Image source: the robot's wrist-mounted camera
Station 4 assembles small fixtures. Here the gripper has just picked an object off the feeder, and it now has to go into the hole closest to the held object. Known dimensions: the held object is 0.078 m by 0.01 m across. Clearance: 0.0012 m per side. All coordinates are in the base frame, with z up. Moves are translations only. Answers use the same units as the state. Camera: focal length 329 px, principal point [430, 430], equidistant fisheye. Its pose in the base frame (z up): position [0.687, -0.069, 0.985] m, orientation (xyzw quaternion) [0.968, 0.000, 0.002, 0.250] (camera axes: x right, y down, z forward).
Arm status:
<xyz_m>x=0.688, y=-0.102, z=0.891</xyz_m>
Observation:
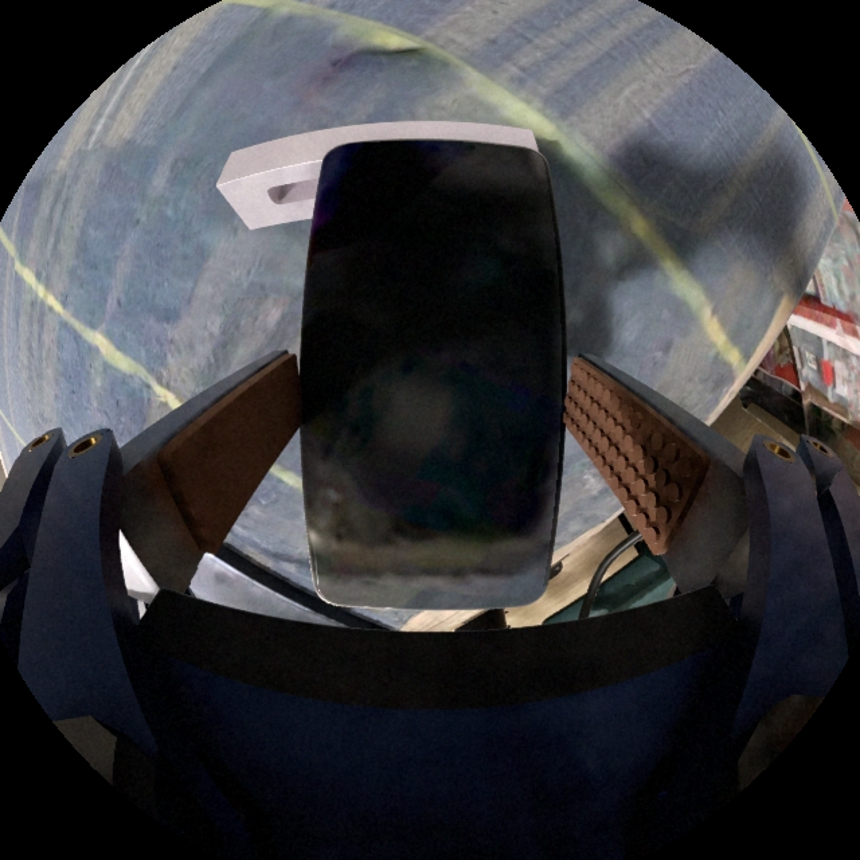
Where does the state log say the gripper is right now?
x=0.688, y=-0.102, z=0.891
